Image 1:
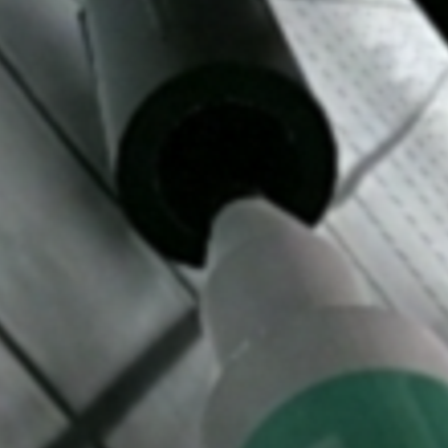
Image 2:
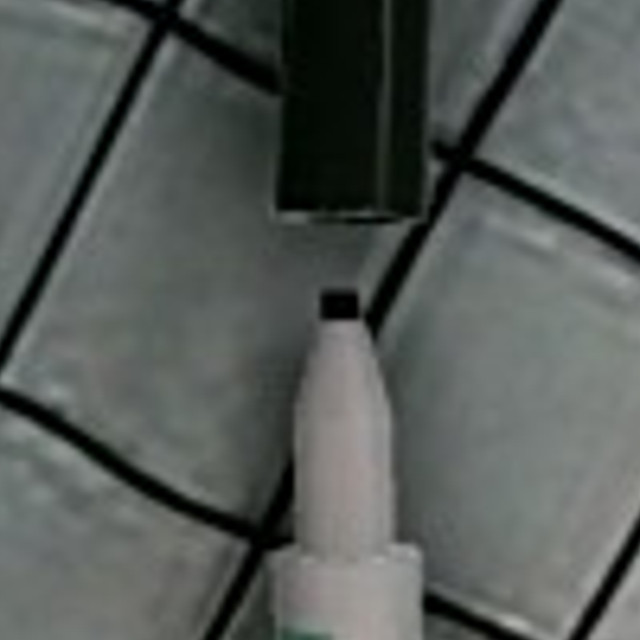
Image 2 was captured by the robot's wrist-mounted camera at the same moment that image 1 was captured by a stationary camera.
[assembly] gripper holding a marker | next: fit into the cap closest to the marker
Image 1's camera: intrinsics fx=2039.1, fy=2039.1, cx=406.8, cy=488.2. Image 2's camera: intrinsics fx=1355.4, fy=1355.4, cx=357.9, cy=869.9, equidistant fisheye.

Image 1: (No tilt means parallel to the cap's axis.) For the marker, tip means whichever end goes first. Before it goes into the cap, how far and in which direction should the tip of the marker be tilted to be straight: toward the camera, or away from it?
2.6° away from the camera

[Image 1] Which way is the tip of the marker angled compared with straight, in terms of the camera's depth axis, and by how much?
Toward the camera, 2.6°

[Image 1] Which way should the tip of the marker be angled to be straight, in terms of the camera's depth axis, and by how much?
Away from the camera, 2.6°

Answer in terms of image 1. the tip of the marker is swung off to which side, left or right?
left

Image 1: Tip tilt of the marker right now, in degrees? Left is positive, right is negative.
+2.1°

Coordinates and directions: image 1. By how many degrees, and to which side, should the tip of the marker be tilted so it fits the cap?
2.1° to the right

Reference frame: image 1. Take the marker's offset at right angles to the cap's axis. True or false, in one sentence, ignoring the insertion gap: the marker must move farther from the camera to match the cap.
True, it must move farther from the camera.
